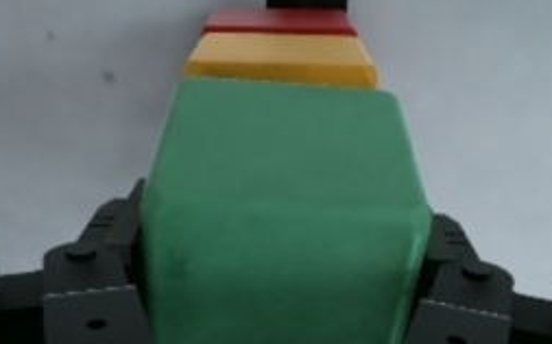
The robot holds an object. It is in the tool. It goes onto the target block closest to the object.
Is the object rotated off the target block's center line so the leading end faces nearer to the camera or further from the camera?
nearer
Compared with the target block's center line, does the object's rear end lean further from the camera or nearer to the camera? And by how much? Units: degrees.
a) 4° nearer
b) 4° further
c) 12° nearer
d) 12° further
d
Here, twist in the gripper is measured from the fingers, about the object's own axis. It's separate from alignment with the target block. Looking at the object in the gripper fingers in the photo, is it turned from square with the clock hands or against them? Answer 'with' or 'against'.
with
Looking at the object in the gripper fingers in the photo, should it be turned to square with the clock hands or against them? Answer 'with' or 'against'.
against
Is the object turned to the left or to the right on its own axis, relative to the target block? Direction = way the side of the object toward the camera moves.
right
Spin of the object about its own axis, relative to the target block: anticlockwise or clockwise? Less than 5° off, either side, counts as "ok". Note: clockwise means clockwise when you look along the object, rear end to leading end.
ok
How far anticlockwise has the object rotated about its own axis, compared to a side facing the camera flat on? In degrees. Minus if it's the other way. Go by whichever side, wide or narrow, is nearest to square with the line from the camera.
-3
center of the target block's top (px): (278, 159)
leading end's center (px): (281, 175)
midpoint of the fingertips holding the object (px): (279, 233)
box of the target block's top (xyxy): [183, 63, 378, 244]
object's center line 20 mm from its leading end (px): (280, 226)
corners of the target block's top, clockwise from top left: (183, 63), (378, 69), (363, 244), (190, 240)
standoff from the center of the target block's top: 18 mm
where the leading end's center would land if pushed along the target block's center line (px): (281, 152)
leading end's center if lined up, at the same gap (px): (278, 183)
